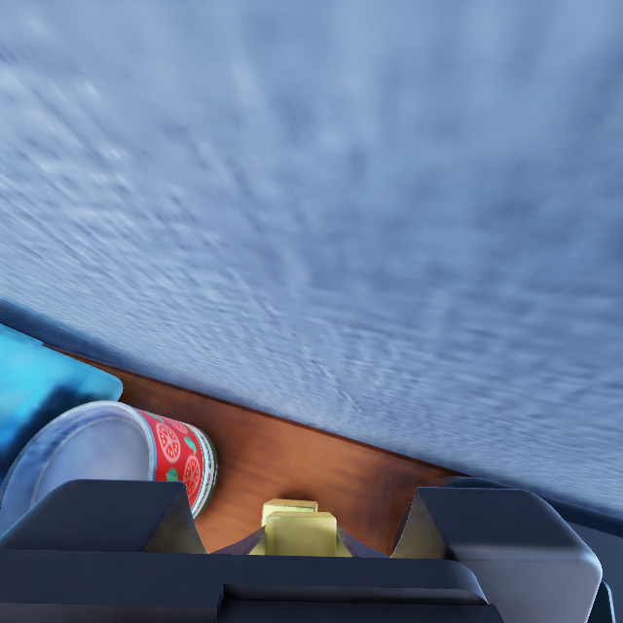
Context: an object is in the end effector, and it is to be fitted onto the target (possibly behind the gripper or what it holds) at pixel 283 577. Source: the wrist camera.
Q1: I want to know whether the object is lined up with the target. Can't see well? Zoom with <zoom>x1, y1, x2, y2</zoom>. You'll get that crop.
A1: <zoom>160, 313, 470, 623</zoom>
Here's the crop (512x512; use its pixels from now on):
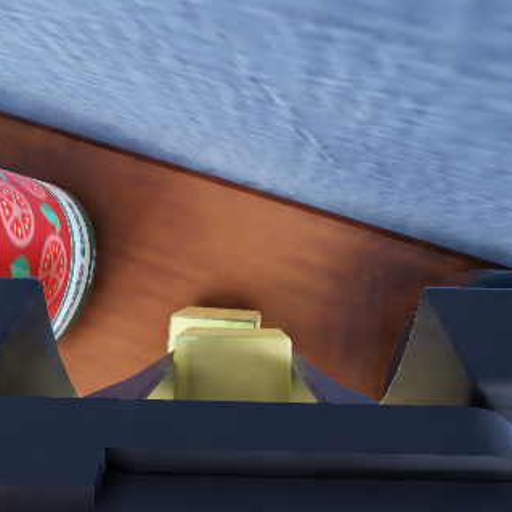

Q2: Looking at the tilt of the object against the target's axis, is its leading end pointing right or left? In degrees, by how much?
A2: Left, 5°

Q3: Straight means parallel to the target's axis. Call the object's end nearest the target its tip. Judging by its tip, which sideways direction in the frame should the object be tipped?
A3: Right

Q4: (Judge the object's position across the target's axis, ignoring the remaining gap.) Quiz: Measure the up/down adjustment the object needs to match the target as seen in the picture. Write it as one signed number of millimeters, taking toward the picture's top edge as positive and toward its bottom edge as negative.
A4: -14 mm

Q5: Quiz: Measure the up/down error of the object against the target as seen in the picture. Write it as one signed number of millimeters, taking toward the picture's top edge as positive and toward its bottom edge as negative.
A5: +14 mm

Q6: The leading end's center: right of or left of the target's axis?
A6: Right

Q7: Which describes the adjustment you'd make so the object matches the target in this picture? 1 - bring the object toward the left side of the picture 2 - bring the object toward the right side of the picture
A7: 1

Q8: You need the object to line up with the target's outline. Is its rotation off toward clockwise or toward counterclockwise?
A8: It's off toward counterclockwise.

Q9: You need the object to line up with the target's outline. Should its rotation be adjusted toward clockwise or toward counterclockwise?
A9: It should be adjusted toward clockwise.

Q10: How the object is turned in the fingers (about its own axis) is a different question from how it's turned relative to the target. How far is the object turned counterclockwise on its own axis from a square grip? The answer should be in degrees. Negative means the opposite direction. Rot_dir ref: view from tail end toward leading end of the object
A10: 1
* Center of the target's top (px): (204, 437)
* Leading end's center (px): (233, 392)
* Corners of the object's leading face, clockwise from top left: (186, 326), (281, 326), (285, 467), (178, 467)
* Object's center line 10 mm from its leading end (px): (232, 399)
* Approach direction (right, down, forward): [0.07, 0.48, 0.88]
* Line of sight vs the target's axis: 16°
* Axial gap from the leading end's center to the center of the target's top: 17 mm
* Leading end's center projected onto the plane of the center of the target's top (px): (238, 379)
